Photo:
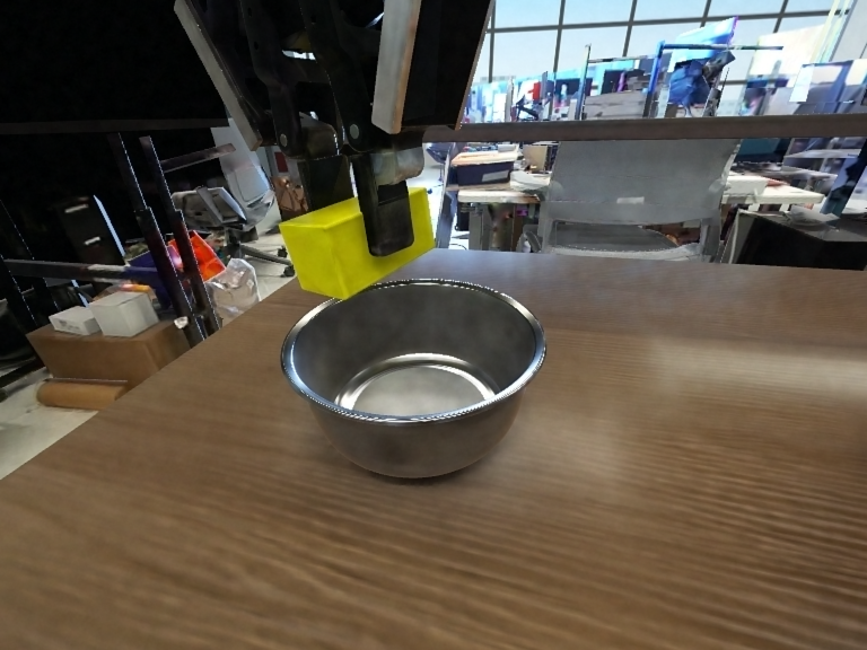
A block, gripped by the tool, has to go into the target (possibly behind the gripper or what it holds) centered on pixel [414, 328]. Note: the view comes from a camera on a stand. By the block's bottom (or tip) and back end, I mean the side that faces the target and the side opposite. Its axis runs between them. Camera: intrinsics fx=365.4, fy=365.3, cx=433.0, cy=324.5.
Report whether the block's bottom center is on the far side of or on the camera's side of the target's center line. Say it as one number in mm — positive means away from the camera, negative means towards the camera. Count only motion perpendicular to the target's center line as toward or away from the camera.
+15
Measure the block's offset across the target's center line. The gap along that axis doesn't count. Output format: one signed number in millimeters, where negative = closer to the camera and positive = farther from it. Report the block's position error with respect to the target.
15
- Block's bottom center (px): (373, 268)
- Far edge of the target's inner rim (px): (406, 281)
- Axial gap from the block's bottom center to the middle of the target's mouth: 25 mm
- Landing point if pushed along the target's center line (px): (378, 316)
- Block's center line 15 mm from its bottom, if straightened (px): (369, 236)
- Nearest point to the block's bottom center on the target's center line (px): (411, 278)
